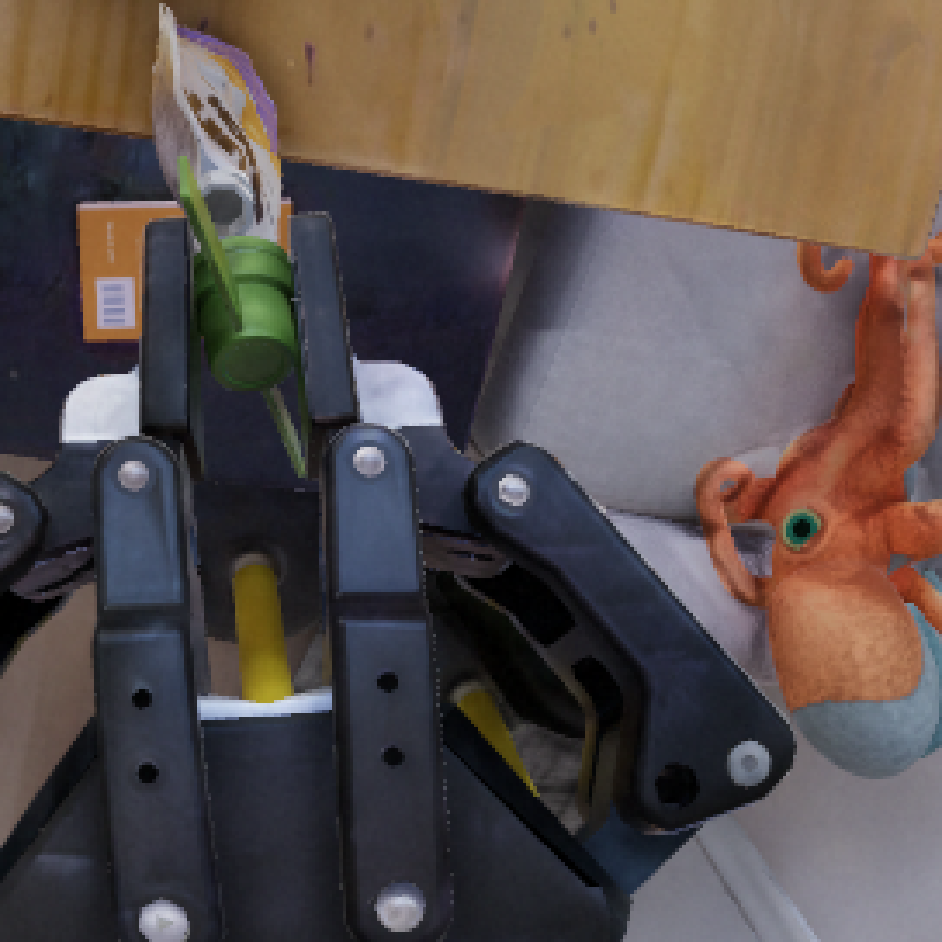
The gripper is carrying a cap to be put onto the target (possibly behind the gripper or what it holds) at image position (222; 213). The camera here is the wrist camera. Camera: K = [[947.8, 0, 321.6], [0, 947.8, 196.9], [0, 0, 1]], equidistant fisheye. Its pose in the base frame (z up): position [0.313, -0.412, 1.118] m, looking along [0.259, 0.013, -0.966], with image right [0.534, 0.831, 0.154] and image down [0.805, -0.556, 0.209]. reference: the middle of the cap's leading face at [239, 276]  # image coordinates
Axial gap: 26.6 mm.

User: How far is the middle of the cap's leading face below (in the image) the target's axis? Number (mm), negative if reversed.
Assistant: +5
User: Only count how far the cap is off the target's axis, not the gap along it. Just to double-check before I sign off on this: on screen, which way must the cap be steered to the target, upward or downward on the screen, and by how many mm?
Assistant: Upward, 5 mm
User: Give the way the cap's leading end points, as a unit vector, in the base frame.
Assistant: [-0.38, 0.20, -0.90]
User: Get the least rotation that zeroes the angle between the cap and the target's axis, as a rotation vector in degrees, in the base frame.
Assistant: [-12, -23, 0]
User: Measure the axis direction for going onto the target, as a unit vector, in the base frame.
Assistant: [0.00, 0.00, -1.00]
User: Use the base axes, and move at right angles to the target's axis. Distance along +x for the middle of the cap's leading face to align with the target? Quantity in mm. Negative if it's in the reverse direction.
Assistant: -5
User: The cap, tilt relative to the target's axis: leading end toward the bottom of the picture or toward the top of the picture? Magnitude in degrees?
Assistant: Up, 25 degrees
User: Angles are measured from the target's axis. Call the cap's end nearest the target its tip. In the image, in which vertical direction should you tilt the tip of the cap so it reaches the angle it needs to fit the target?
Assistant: Down
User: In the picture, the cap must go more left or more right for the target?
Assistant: More left
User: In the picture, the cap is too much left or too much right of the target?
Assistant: Too much right
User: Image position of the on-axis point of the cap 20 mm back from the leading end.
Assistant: [254, 366]
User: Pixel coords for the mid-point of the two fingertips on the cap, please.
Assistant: [239, 249]
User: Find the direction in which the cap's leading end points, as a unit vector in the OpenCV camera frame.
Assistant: [-0.18, -0.61, 0.77]
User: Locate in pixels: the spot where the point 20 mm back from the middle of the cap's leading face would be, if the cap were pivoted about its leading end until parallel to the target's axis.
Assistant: [249, 316]
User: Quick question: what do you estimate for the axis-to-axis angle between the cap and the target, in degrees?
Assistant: 26 degrees
